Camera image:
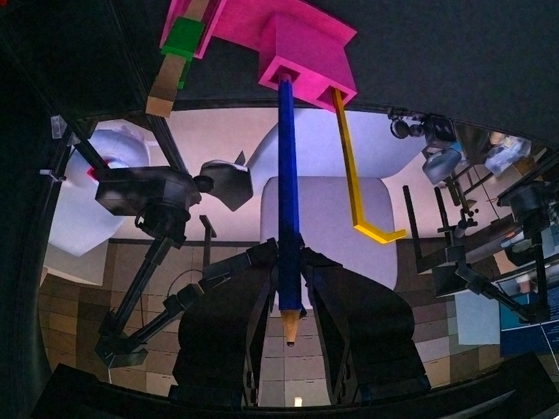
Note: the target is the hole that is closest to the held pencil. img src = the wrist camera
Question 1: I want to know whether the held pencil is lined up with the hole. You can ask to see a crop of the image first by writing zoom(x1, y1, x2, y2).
zoom(250, 40, 350, 140)
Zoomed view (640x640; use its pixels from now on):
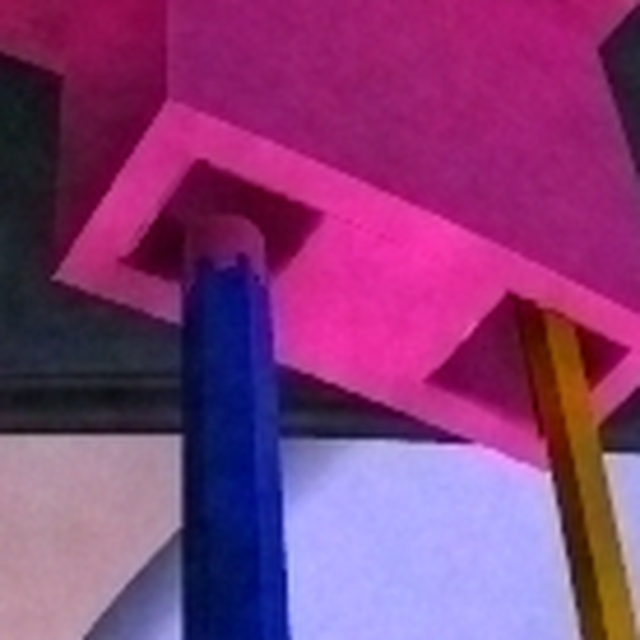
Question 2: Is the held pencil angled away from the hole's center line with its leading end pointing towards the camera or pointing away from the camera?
Away
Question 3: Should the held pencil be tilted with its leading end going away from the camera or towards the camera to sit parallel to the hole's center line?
Towards
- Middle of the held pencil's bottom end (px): [224, 241]
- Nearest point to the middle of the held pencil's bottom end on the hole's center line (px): [221, 242]
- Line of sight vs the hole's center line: 39°
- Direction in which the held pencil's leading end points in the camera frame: [0.00, -0.88, 0.48]
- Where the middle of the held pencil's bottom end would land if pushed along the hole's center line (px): [224, 236]
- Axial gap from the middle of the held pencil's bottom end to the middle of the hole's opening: 0.12 cm
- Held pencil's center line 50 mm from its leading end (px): [232, 487]
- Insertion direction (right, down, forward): [-0.02, -0.92, 0.40]
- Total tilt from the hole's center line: 6°
